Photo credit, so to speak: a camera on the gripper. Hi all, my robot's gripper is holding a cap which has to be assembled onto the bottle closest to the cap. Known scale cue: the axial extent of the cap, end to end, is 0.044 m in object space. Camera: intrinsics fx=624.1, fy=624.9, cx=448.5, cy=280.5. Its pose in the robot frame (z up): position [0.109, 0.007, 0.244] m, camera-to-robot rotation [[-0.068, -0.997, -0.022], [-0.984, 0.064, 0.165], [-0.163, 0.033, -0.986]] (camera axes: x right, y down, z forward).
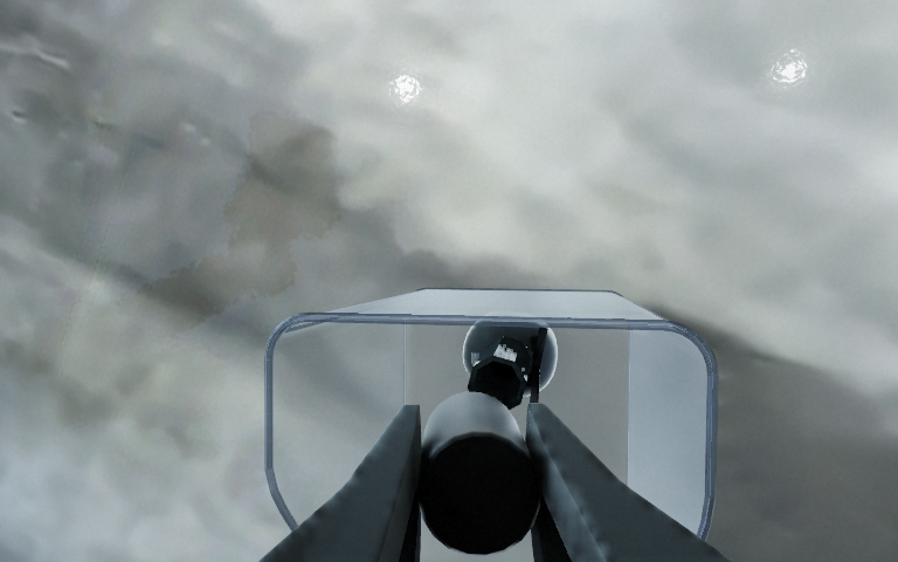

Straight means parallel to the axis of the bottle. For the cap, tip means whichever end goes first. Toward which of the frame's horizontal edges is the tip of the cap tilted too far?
Toward the bottom edge
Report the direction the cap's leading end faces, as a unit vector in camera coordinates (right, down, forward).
[0.01, 0.06, 1.00]
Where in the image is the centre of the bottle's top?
(496, 384)
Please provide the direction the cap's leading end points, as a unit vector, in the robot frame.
[-0.08, 0.16, -0.98]
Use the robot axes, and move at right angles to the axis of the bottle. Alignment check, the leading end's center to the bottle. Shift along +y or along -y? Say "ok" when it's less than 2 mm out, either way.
-y
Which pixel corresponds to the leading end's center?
(471, 438)
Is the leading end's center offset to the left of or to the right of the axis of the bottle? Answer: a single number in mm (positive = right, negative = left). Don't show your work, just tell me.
-2.7
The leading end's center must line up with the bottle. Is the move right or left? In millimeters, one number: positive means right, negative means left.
2.7
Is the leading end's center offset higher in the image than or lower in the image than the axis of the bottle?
Lower
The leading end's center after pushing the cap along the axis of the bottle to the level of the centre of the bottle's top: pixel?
(486, 404)
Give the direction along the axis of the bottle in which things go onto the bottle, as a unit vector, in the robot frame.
[0.00, 0.00, -1.00]
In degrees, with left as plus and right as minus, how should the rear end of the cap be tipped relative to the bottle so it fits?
+9°
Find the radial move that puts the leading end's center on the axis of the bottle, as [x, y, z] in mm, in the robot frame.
[5.3, -3.1, 0.0]
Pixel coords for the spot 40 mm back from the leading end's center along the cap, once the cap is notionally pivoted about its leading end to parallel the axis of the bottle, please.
(438, 511)
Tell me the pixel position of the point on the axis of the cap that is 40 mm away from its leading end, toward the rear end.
(478, 487)
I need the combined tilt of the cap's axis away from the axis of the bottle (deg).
10°
